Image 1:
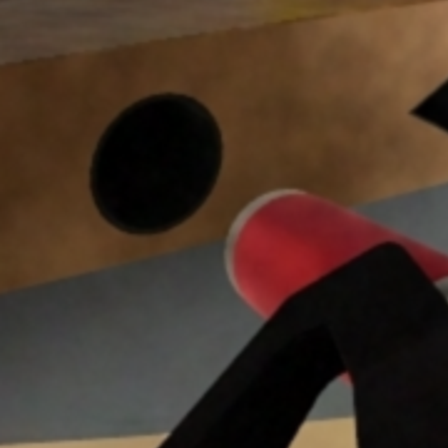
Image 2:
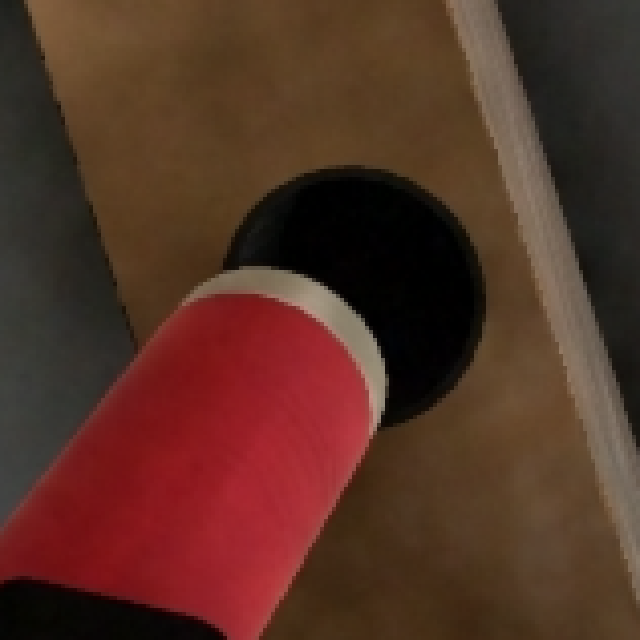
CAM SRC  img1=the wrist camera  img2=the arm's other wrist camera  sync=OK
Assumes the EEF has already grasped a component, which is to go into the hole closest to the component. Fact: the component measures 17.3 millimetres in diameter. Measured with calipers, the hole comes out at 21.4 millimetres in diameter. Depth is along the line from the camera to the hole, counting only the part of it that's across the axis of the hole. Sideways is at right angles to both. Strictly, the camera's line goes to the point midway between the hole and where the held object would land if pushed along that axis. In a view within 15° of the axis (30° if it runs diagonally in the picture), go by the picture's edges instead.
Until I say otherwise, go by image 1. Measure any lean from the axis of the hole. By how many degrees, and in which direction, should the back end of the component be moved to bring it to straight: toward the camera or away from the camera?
21°, away from the camera
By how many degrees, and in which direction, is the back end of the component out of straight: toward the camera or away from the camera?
21°, toward the camera
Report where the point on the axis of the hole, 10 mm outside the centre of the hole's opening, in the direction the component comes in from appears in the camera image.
(190, 188)
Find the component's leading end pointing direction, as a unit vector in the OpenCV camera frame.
[-0.37, -0.08, 0.93]
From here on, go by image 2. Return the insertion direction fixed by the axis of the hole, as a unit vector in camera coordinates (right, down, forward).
[0.18, -0.08, 0.98]
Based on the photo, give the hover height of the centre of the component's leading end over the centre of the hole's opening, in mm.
34.7 mm
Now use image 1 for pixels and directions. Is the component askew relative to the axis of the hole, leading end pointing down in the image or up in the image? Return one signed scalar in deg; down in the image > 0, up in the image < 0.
1
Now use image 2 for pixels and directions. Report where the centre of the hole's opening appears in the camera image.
(351, 299)
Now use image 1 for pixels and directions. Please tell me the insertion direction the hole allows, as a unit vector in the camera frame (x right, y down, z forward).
[-0.59, -0.30, 0.75]
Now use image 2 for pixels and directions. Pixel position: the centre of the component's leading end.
(278, 366)
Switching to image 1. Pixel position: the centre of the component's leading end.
(284, 250)
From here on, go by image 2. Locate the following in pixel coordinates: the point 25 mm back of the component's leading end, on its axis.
(155, 548)
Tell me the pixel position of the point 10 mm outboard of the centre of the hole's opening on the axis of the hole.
(334, 317)
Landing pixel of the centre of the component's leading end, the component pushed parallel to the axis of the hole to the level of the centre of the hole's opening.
(345, 295)
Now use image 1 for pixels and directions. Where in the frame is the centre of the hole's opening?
(158, 165)
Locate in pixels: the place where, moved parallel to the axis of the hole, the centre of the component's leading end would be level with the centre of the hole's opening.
(160, 162)
